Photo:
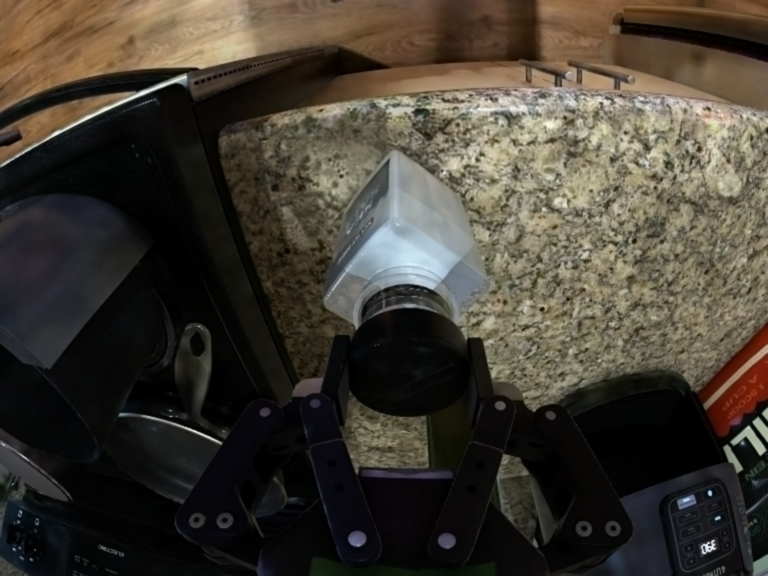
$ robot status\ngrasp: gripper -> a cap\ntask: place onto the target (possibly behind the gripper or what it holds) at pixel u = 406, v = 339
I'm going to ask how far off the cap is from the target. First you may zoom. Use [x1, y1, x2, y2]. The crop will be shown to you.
[320, 260, 500, 440]
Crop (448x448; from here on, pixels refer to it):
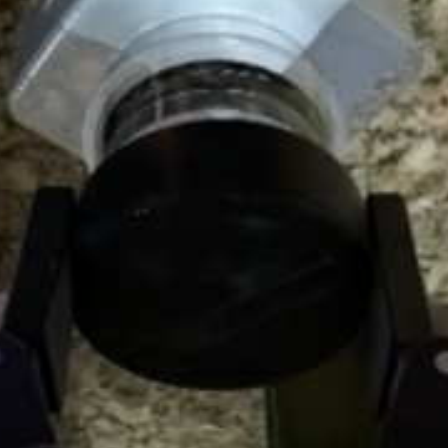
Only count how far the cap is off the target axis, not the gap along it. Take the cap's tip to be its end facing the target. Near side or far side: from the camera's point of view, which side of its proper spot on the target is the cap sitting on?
Near side
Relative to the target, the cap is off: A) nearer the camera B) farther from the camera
A
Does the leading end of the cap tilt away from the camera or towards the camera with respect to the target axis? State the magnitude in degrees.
Towards, 1°
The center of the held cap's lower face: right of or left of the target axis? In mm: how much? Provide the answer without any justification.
Right, 1 mm
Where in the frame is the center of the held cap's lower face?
(220, 227)
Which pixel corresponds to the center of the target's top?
(215, 198)
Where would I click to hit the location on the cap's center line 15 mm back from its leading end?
(220, 288)
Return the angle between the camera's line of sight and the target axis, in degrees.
44°
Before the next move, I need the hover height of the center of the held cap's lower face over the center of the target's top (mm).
11 mm
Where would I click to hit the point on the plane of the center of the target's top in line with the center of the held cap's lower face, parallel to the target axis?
(219, 187)
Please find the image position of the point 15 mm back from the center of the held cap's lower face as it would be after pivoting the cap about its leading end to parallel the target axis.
(222, 287)
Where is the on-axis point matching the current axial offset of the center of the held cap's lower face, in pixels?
(216, 239)
